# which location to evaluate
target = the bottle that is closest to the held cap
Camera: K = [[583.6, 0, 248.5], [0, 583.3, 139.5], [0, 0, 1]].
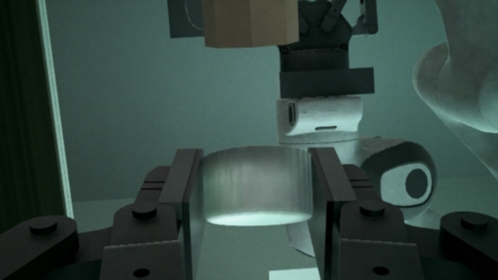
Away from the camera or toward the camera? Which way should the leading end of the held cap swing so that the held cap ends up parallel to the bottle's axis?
toward
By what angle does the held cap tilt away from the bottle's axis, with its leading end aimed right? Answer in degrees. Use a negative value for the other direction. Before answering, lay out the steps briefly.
Leading end at (257, 158)
10 mm back along its center line: (258, 195)
If it were straight, that would be at (258, 194)
The difference has a component of 0.5 px left
At about 3.79 px/mm, that's 0.5 / 3.79 = 0.1 mm
Its back end leans asin(0.1 / 10) = 1° that way, so its leading end points right
Answer: +1
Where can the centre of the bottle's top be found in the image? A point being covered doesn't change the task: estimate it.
(252, 43)
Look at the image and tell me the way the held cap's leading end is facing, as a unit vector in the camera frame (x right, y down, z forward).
[-0.03, -0.97, 0.25]
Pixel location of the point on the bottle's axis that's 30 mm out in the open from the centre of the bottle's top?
(258, 158)
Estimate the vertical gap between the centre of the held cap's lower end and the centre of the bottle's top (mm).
29.9 mm
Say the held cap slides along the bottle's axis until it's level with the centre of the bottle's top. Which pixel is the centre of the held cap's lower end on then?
(251, 43)
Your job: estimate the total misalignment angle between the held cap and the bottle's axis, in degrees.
28°
